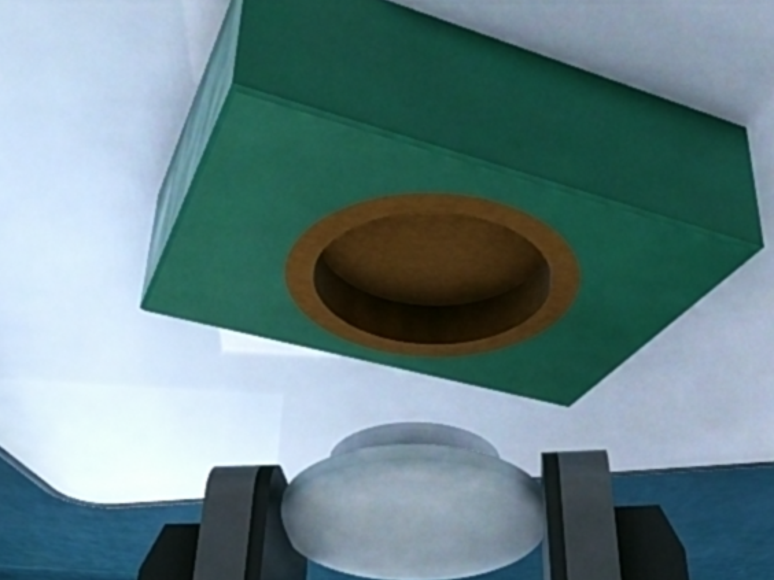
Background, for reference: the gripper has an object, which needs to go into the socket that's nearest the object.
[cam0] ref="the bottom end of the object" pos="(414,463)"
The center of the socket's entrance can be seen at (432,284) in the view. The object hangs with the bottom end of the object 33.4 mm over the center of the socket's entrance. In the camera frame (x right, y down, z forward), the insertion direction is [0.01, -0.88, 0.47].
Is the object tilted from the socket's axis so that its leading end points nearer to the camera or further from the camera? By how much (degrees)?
3° further
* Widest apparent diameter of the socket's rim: 239 px
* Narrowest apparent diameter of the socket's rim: 132 px
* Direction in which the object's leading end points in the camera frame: [-0.01, -0.86, 0.52]
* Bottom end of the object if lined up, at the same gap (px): (428,511)
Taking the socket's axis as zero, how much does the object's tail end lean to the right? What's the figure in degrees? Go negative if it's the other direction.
+1
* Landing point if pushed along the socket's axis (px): (421,222)
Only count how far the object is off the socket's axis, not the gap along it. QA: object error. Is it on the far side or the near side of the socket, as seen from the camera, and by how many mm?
Near side, 14.1 mm
